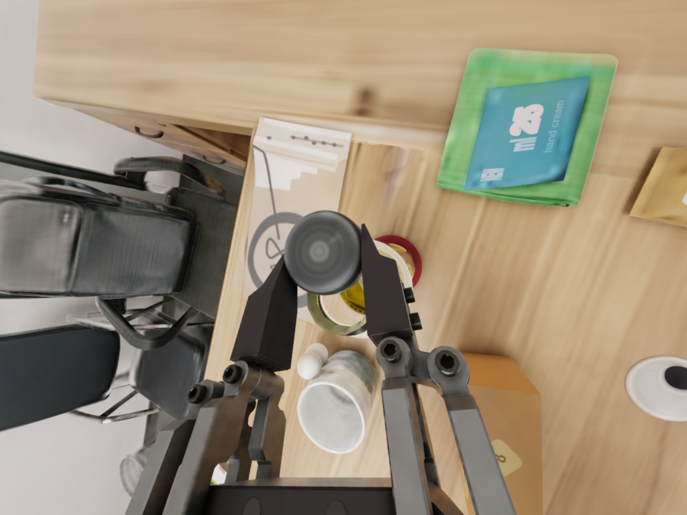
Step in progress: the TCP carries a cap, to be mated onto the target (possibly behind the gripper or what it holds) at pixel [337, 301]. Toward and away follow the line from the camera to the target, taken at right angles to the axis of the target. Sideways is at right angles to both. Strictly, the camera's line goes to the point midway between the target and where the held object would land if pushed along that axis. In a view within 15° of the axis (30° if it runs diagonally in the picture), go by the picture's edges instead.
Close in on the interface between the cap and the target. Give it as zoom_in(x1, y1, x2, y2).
zoom_in(220, 130, 480, 390)
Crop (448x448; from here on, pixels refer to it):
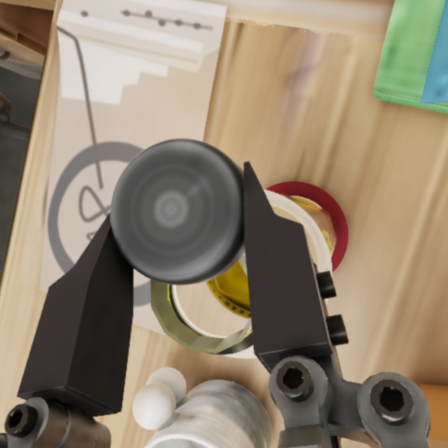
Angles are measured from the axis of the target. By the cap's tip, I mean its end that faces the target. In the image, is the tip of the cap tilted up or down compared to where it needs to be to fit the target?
down
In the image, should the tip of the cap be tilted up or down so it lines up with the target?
up
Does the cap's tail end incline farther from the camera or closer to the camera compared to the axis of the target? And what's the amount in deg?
3.9° closer
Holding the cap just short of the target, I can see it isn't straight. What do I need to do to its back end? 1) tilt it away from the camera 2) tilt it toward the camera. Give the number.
1
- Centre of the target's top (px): (201, 296)
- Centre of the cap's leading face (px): (188, 214)
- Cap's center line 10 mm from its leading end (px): (175, 210)
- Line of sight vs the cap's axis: 21.2°
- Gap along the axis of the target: 2.8 mm
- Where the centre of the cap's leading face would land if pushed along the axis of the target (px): (192, 213)
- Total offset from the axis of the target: 25.3 mm
